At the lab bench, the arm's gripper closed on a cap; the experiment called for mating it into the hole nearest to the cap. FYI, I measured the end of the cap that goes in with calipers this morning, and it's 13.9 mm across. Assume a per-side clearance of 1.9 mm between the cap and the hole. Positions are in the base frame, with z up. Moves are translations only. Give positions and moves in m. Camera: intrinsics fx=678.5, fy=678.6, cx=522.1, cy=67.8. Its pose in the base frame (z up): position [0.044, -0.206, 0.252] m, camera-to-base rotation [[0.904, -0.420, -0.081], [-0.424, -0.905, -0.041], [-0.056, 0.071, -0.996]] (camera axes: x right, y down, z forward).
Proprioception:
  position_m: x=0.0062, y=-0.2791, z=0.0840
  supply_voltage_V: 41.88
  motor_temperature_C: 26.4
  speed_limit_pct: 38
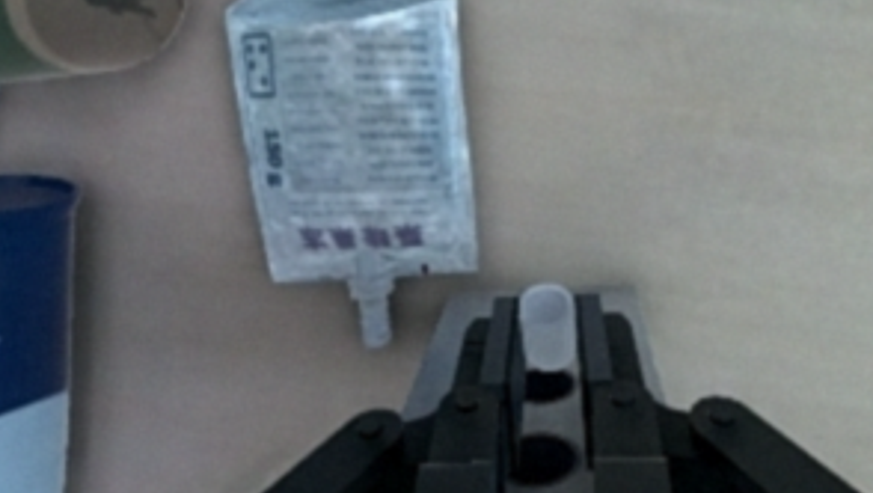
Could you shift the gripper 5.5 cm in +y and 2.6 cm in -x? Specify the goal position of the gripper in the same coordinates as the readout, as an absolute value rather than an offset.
x=-0.0198, y=-0.2241, z=0.0840
